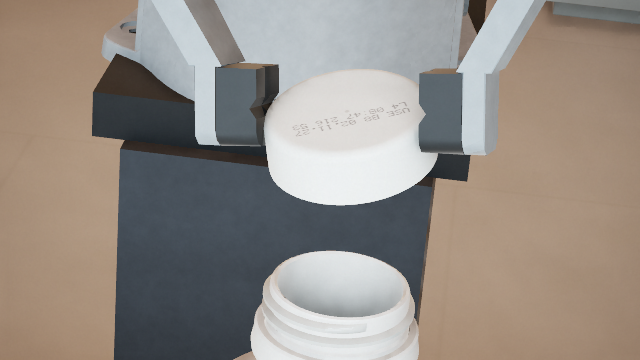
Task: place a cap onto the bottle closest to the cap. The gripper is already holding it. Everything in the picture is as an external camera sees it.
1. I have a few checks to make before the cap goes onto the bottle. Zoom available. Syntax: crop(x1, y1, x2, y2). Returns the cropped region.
crop(190, 20, 530, 360)
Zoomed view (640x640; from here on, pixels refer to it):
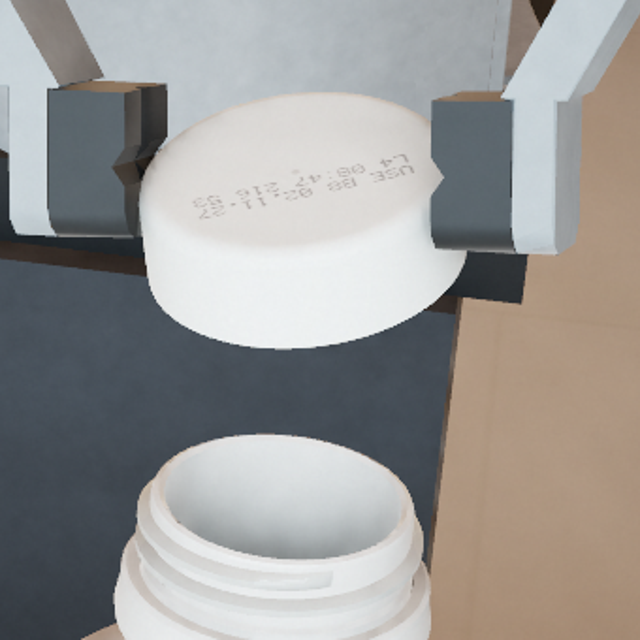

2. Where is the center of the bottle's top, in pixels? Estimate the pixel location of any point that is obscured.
[283, 495]

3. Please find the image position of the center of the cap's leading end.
[307, 259]

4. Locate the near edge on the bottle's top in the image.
[276, 563]

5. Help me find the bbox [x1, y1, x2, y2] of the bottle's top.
[150, 431, 416, 564]

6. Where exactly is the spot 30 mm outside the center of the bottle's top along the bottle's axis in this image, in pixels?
[303, 280]

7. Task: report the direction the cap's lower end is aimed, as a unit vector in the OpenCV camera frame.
[0.11, 0.83, 0.55]

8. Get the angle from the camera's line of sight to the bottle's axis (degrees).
60

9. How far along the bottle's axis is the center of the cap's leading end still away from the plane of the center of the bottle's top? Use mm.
33 mm

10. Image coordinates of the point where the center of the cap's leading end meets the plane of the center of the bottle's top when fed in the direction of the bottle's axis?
[285, 496]

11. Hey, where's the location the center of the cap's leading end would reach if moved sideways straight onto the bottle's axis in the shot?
[305, 258]

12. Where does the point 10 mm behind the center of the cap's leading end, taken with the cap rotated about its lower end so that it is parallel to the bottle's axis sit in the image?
[314, 184]

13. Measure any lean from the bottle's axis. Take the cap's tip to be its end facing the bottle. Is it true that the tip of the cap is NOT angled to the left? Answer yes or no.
yes

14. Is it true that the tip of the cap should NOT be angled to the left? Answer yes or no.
no

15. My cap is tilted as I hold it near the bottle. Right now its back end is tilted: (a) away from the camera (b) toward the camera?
b

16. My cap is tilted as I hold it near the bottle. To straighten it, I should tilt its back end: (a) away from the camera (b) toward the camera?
a
